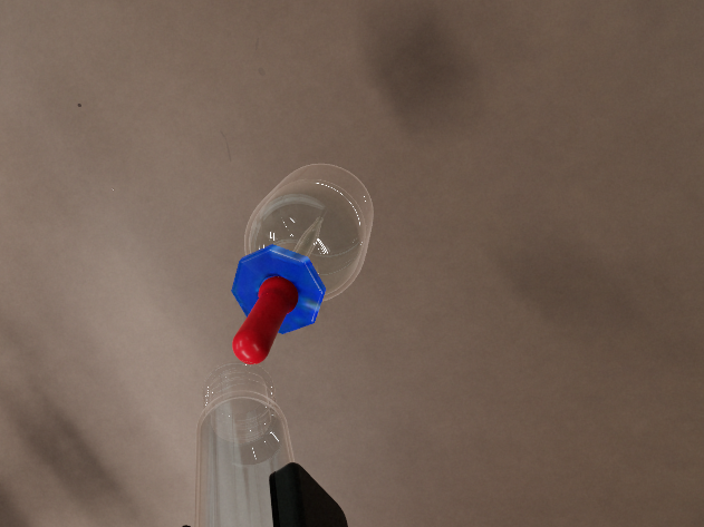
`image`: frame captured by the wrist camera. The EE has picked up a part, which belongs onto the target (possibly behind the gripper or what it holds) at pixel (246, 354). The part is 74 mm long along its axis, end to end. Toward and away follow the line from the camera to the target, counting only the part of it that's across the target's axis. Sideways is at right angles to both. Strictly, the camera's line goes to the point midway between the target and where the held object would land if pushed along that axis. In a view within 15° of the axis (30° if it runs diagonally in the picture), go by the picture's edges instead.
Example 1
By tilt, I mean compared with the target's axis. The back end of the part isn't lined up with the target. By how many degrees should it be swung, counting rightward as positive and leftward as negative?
-20°

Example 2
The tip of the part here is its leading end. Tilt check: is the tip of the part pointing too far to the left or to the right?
left

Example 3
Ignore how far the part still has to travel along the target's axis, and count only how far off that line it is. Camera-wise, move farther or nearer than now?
Nearer
